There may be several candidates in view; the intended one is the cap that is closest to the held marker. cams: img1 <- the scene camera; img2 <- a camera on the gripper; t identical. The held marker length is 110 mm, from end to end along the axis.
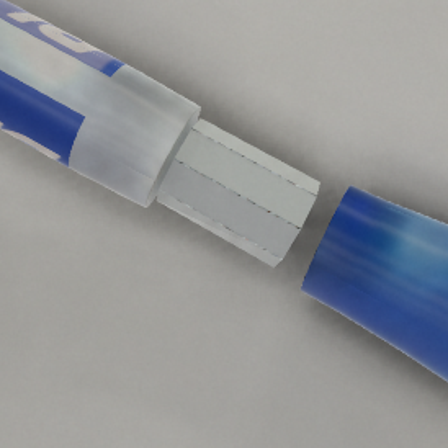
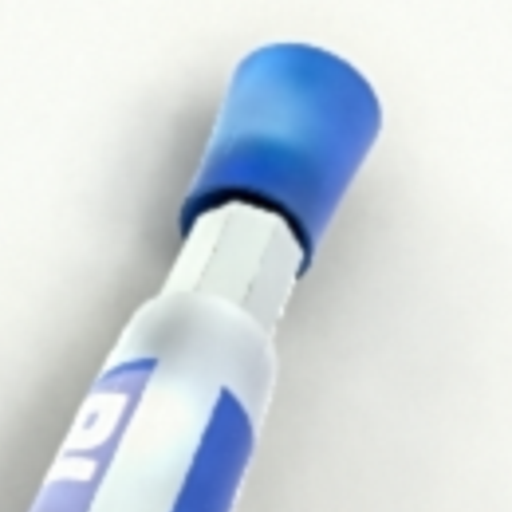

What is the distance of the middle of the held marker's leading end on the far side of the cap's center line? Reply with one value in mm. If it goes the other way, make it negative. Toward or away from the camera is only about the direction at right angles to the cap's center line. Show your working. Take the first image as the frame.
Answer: The first image: leading end at (297, 224), cap at (326, 237)
The second image: leading end at (245, 252), cap at (245, 236)
Let g be the gap along the axis, d the offset away from the first image's camera, and s the offset downward in the first image
s ≈ 0.2 mm
In the first image it looks 4.0 mm out along the axis: 1.0 g - 0.05 d = 4.0
In the second image it looks 1.5 mm out along the axis: 0.74 g + 0.65 d + 0.16 s = 1.5
Solving: g = 3.9 mm, d = -2.2 mm
Answer: -2.2
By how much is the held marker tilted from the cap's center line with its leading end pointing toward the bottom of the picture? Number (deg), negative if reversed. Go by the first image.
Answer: 2
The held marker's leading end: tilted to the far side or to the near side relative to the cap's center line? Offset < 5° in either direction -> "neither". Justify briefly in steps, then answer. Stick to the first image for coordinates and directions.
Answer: Leading end at (297, 224)
30 mm back along its center line: (104, 119)
If it were straight, that would be at (110, 131)
The difference has a component of 14.3 px to the near side
At about 2.56 px/mm, that's 14.3 / 2.56 = 5.6 mm
Its tail end leans asin(5.6 / 30) = 11° that way, so its leading end points to the far side
Answer: Far side
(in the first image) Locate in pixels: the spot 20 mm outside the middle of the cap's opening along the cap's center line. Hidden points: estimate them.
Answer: (195, 172)
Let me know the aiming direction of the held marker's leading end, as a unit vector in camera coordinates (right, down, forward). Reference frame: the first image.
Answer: [0.86, 0.47, -0.20]
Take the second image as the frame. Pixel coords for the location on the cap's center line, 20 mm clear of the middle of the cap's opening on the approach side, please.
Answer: (186, 365)
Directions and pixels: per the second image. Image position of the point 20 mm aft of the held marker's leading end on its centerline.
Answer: (197, 361)
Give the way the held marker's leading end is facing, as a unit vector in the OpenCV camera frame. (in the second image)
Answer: [0.29, -0.58, 0.76]
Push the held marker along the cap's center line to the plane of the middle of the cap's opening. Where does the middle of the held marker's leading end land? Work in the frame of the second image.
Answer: (256, 228)
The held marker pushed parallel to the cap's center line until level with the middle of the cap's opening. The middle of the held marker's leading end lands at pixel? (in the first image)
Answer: (324, 238)
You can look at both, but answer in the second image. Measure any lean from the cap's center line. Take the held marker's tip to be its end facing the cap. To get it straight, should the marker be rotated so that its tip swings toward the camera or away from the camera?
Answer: Toward the camera
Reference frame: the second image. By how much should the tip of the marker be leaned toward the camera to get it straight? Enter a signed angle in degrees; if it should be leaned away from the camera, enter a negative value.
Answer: 11°
